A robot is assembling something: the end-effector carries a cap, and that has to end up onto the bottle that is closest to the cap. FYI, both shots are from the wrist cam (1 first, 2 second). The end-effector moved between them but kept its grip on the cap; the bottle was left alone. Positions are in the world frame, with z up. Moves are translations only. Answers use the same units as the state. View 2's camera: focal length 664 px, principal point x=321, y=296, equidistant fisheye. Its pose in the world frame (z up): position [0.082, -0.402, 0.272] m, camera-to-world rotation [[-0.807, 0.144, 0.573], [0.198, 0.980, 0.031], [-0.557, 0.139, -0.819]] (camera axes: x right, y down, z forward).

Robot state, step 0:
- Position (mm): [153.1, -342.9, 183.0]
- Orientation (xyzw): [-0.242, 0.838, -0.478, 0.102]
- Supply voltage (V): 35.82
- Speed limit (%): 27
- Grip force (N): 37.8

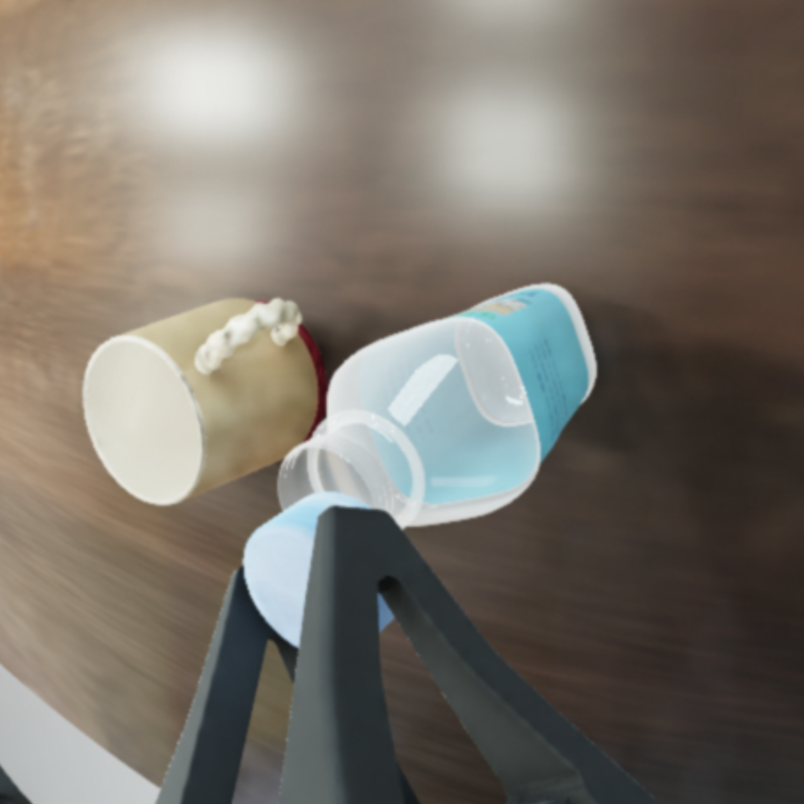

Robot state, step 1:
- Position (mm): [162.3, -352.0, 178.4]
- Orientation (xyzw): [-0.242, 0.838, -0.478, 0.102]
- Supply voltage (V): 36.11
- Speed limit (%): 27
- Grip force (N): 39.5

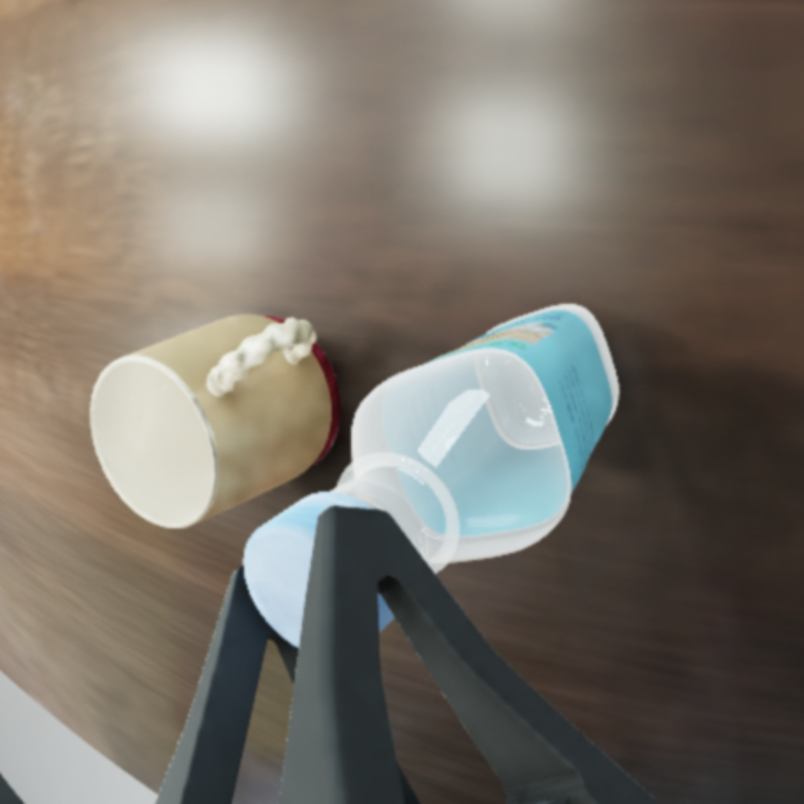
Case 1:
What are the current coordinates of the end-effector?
[162.3, -352.0, 178.4]

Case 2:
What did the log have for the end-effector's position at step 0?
[153.1, -342.9, 183.0]

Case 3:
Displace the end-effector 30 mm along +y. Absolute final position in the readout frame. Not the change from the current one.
[162.3, -322.0, 178.4]
